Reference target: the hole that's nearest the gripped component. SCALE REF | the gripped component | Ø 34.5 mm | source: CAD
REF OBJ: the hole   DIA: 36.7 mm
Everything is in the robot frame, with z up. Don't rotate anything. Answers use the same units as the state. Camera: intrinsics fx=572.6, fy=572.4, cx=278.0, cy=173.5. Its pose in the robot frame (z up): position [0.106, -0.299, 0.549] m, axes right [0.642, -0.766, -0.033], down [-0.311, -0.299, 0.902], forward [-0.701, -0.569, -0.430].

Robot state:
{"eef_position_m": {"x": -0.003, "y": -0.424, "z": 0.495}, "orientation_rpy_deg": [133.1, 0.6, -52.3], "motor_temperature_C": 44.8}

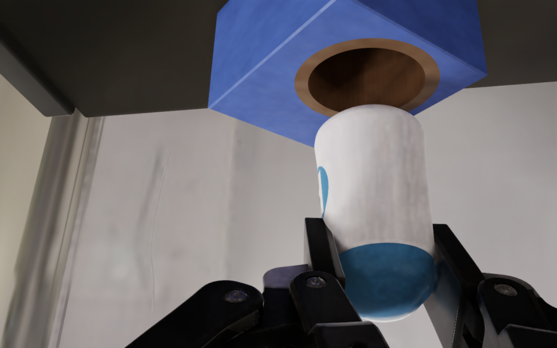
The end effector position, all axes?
{"x": -0.003, "y": -0.424, "z": 0.495}
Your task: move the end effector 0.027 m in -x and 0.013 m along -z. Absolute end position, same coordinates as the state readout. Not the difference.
{"x": -0.030, "y": -0.424, "z": 0.482}
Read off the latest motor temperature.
44.8 C
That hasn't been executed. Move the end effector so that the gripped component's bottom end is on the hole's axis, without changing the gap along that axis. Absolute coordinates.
{"x": 0.002, "y": -0.418, "z": 0.495}
